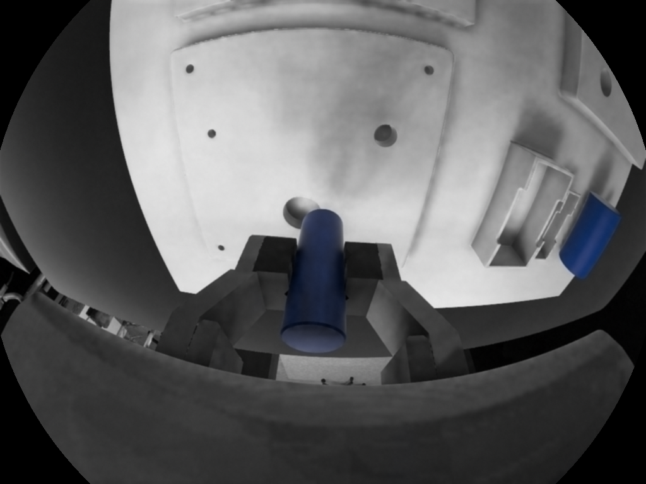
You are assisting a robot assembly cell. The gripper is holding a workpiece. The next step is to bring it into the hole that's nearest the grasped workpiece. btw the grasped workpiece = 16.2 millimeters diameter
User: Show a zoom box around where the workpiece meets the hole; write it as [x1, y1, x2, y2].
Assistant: [230, 150, 440, 360]
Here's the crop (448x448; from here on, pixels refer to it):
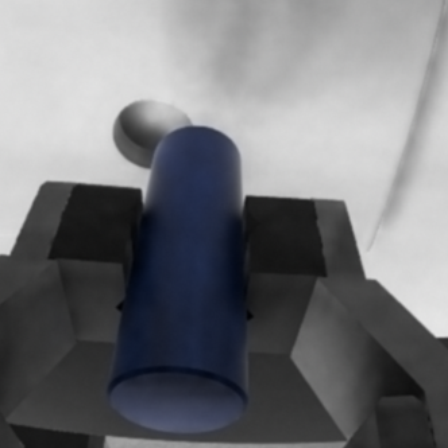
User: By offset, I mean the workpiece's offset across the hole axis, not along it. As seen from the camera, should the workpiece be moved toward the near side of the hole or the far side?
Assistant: far
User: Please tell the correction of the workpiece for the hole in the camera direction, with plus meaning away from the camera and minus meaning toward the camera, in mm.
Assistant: +3.6 mm
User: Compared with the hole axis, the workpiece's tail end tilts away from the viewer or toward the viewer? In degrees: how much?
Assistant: 0°
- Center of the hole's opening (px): (153, 135)
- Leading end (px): (197, 162)
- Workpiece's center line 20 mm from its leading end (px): (191, 236)
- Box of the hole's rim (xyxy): [113, 99, 194, 169]
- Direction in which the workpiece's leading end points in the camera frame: [0.05, -0.62, 0.78]
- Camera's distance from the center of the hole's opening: 10.4 cm
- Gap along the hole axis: 12.8 mm
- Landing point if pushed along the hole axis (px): (199, 127)
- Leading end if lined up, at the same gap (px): (146, 171)
